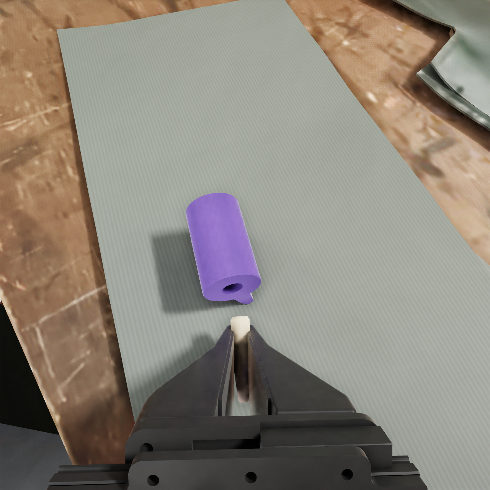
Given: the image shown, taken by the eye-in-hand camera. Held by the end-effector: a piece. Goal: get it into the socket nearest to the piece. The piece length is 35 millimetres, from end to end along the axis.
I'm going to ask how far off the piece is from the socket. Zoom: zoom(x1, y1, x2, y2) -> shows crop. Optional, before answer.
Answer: zoom(140, 240, 310, 410)
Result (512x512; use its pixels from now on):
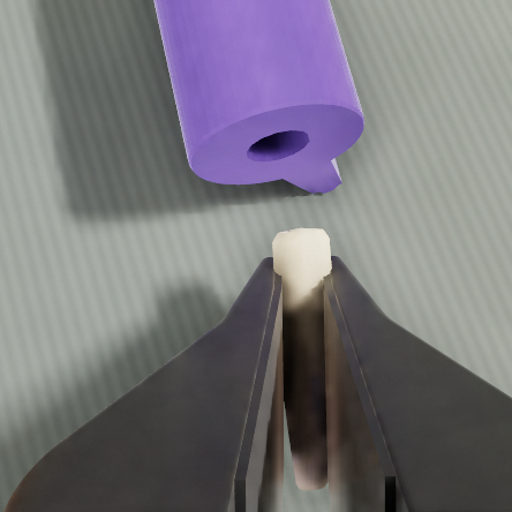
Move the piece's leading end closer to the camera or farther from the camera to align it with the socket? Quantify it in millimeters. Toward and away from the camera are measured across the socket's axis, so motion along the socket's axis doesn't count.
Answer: 0 mm
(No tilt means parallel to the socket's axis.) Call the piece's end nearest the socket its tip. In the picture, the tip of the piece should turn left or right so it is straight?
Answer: left
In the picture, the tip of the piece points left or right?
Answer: right
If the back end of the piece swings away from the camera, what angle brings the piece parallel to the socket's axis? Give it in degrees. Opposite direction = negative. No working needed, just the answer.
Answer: -16
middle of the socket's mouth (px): [278, 146]
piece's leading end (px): [300, 228]
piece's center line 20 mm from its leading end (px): [309, 373]
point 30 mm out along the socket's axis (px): [328, 343]
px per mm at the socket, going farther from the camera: 2.6
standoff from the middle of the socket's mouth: 13 mm
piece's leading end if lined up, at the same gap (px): [299, 229]
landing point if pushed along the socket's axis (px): [279, 145]
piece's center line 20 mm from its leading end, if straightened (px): [335, 365]
